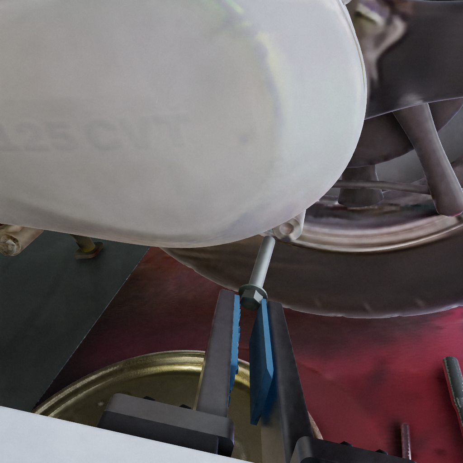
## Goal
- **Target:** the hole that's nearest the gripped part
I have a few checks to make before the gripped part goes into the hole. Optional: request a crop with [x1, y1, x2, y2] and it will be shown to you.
[210, 190, 330, 310]
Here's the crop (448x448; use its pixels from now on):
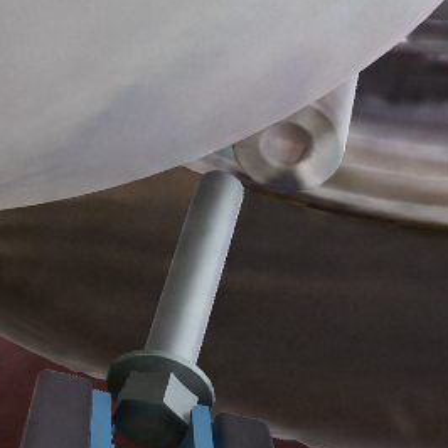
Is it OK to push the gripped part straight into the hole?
Not yet. Swing the gripped part's back end 11° to the near side, pivoting on its leading end. Shift the gripped part 7 mm right and 2 mm to the far side. Then guide it straight in.
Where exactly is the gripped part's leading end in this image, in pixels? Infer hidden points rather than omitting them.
(221, 185)
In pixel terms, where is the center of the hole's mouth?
(286, 145)
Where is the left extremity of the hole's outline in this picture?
(263, 140)
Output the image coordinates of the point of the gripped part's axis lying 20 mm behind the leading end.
(187, 298)
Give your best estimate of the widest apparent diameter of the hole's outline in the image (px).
49
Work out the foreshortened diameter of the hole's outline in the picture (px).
42
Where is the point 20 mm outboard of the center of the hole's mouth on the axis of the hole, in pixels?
(270, 224)
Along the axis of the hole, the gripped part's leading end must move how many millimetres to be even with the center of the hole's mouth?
17 mm
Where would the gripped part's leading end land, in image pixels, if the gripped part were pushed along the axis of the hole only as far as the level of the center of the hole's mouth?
(238, 121)
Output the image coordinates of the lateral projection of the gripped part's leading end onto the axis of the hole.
(273, 211)
